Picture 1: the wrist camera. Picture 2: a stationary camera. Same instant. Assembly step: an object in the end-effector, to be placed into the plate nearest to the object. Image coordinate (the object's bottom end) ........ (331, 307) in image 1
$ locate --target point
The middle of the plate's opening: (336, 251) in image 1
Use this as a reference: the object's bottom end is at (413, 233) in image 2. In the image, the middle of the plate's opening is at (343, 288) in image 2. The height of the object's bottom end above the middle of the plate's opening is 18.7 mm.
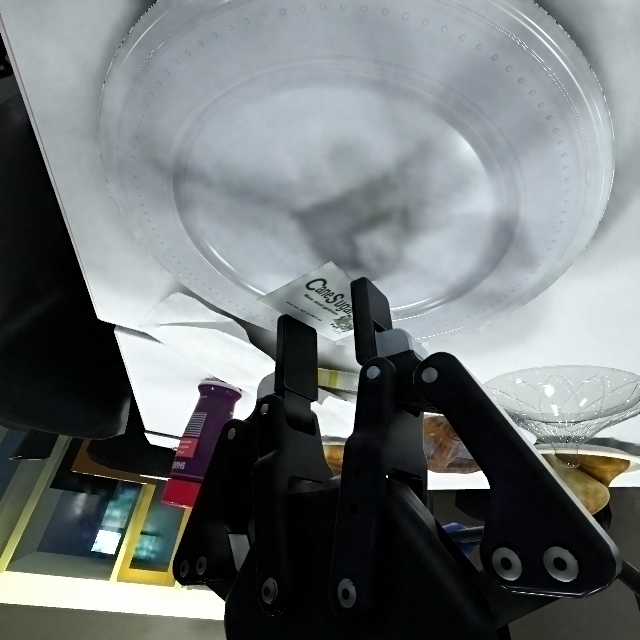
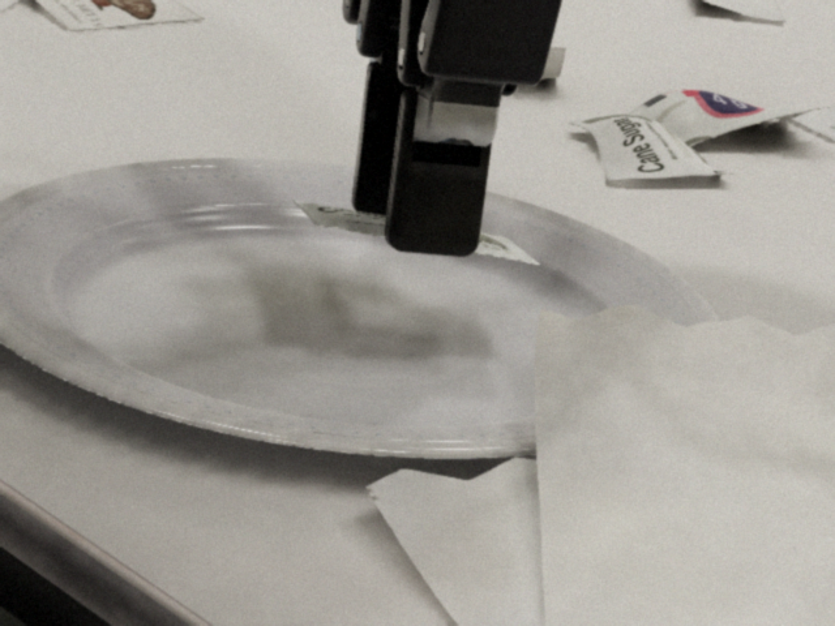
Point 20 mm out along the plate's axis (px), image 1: (330, 289)
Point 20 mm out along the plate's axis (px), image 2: (352, 211)
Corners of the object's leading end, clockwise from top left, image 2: (287, 200), (506, 239), (544, 267), (315, 226)
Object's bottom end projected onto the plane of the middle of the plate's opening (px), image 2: (404, 305)
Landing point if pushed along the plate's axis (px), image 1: (336, 274)
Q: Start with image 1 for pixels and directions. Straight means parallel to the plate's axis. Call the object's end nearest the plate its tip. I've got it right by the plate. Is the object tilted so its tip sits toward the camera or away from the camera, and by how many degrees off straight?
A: Tip away from the camera, 2°
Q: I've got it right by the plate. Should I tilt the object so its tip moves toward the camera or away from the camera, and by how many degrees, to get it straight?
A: Tip toward the camera, 2°
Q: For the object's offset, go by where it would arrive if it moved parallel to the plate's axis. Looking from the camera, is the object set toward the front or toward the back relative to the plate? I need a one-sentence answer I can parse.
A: It is set toward the back.
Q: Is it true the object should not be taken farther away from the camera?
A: Yes
